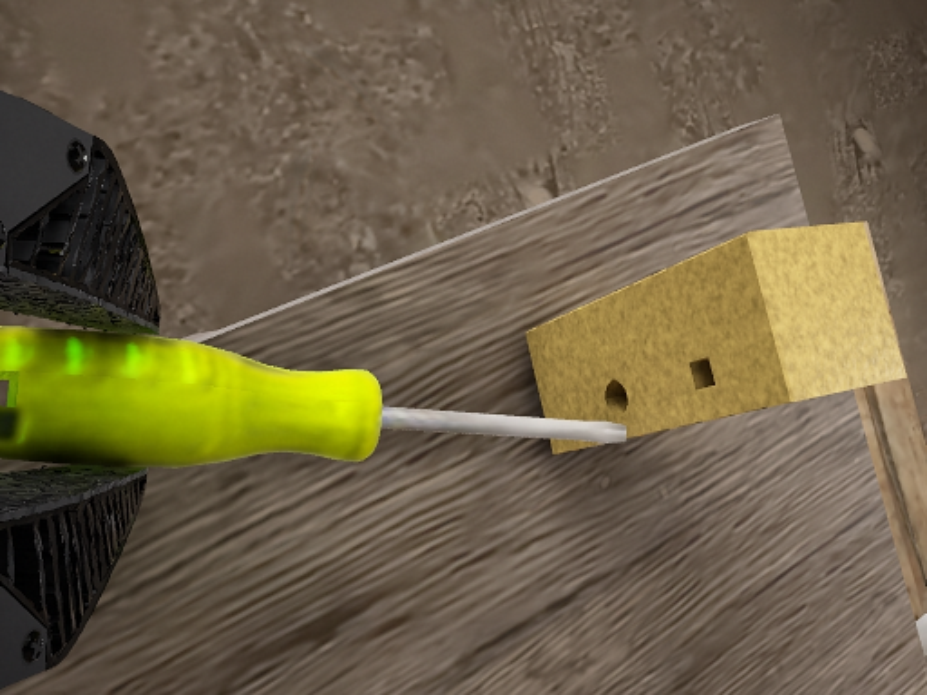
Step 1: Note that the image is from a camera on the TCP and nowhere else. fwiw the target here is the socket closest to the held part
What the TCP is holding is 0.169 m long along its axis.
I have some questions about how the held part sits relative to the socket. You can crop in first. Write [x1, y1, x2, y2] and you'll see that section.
[490, 340, 680, 530]
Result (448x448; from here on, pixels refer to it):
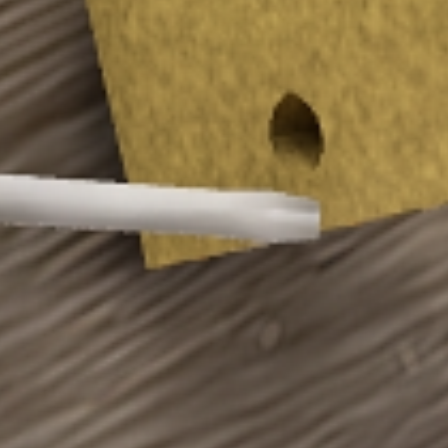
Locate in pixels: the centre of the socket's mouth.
(296, 136)
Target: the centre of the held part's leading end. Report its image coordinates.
(316, 220)
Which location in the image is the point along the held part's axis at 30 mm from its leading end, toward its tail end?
(96, 205)
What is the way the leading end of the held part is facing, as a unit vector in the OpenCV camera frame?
[0.87, 0.10, 0.48]
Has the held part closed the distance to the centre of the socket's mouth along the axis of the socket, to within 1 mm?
Yes
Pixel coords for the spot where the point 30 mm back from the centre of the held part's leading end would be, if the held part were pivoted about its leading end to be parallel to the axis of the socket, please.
(98, 267)
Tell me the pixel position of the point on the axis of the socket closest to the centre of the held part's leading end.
(292, 137)
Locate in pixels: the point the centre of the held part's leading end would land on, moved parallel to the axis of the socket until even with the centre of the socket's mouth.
(320, 219)
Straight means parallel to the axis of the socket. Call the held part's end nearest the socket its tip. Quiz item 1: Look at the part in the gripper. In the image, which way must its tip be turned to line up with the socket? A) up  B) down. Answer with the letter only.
A
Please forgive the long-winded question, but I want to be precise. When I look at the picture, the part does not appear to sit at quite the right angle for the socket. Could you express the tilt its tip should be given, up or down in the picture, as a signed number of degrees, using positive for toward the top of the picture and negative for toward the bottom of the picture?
+12°
